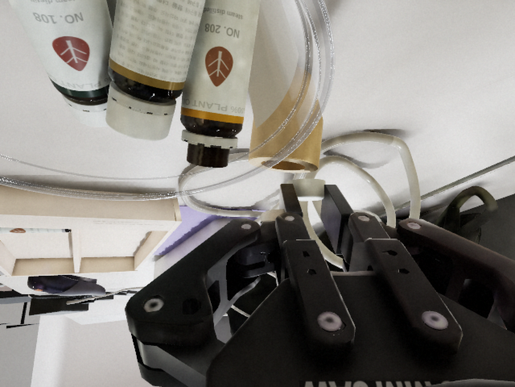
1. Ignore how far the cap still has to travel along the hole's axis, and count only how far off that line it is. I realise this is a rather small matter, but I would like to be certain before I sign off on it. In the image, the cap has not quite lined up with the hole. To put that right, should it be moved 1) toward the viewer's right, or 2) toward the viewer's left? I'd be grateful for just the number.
2
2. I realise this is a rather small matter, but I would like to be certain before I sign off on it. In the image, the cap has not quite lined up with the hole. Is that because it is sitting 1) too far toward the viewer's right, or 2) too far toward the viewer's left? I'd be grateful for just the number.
1
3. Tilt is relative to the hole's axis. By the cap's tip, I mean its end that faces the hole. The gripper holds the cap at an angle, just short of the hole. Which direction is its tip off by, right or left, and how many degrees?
Left, 7 degrees
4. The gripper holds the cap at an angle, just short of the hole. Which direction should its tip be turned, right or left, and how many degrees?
Right, 7 degrees
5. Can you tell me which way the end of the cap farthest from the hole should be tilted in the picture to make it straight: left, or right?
Left
